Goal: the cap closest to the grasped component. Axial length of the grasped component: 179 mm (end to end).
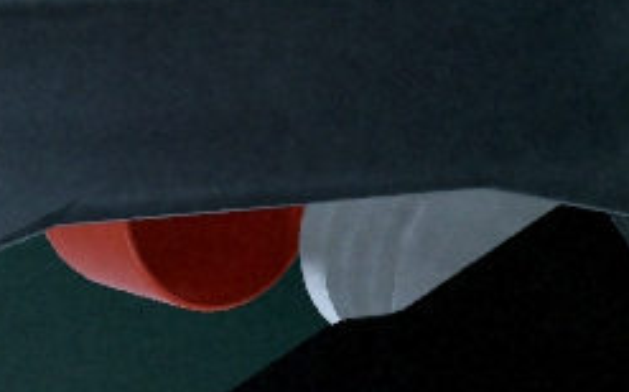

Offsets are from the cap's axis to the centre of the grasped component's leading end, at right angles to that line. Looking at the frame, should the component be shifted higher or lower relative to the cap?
Higher
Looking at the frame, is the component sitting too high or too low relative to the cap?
Too low
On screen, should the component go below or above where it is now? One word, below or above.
above
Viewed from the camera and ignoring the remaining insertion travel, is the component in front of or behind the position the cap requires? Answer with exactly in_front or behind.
behind
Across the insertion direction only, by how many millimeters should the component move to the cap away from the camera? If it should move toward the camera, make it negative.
-9 mm
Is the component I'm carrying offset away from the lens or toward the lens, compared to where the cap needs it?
It's offset away from the lens.
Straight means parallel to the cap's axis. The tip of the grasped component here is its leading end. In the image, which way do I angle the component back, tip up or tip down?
Tip down
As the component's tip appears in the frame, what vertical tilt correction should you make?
Tip tilted down
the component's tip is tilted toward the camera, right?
no
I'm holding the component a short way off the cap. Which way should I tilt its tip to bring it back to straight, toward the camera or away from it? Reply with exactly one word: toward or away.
toward
